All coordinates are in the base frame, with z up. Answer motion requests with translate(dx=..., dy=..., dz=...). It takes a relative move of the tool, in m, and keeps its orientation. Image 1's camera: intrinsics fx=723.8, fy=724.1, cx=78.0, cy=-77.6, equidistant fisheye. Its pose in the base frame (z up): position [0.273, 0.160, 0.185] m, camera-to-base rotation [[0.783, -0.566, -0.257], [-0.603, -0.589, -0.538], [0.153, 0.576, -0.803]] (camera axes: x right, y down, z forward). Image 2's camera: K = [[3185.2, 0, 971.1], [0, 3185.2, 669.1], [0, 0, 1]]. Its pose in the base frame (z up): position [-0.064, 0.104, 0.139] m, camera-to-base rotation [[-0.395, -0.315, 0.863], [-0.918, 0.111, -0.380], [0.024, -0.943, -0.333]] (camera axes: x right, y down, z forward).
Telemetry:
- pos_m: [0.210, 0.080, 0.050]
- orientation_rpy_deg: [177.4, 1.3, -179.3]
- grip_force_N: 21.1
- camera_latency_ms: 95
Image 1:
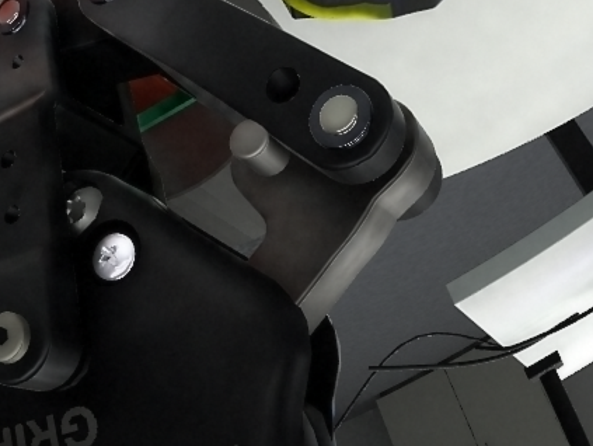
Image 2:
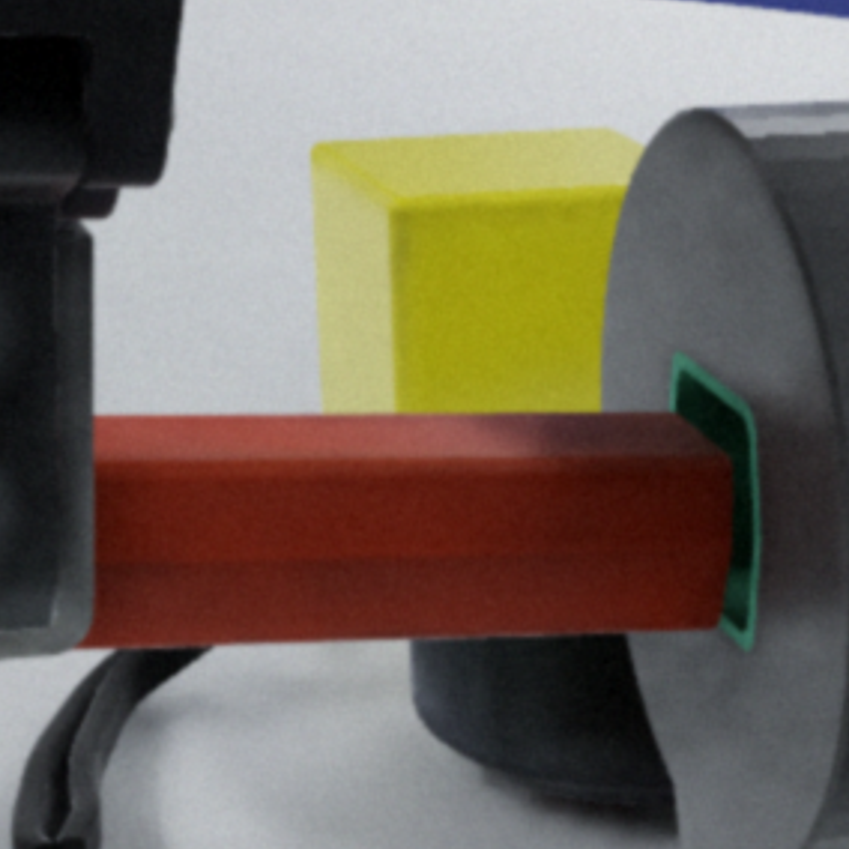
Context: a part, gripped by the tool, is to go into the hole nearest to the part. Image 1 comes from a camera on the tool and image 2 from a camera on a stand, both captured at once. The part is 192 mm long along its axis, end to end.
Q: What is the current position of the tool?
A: [0.210, 0.080, 0.050]

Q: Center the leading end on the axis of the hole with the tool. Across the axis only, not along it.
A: translate(dx=0.003, dy=0.000, dz=0.001)
